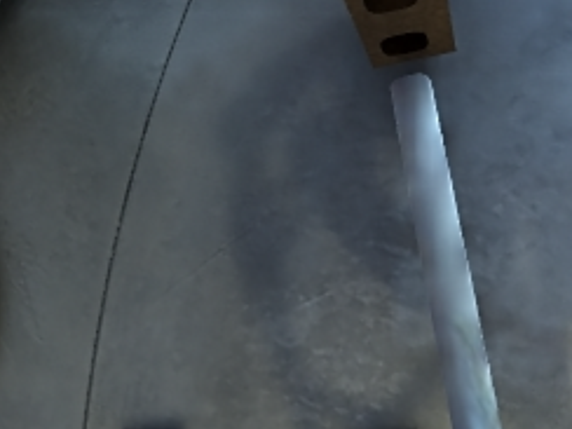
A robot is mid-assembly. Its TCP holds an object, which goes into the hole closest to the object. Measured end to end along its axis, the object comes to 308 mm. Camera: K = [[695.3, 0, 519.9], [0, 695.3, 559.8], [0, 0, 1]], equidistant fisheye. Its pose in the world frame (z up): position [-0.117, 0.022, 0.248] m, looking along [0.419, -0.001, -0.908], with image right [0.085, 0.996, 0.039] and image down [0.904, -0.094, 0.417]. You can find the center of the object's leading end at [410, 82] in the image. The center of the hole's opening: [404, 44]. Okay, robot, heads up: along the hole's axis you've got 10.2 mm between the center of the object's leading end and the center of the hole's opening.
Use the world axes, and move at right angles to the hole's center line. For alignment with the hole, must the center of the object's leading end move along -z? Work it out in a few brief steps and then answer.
Move right ≈ 0.4 mm, along [-0.08, 0.99, -0.07]
Move farther from the camera ≈ -5.3 mm, along [0.22, -0.05, -0.97]
z: 0.4 × -0.07 + -5.3 × -0.97 = 5.1 mm
Answer: no
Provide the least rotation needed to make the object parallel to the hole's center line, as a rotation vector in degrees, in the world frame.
[-1, 9, -1]
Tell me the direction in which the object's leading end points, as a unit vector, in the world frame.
[-0.93, -0.11, -0.36]
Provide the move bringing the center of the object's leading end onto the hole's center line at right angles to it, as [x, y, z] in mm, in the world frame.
[-1.2, 0.6, 5.2]
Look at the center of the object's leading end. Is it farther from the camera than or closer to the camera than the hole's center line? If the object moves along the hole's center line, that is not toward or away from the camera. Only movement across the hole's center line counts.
farther
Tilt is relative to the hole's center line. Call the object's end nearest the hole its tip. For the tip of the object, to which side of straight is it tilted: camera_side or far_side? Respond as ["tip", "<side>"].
["tip", "far_side"]
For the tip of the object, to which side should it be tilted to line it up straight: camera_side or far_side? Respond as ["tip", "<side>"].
["tip", "camera_side"]
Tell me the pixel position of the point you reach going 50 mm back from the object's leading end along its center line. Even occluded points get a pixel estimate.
[440, 236]
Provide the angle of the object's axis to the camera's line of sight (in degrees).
53°
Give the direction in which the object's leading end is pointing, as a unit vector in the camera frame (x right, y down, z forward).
[-0.20, -0.98, -0.06]
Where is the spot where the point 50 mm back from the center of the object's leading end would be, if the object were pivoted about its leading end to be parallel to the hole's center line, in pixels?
[440, 245]
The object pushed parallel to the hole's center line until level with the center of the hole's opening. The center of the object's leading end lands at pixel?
[404, 53]
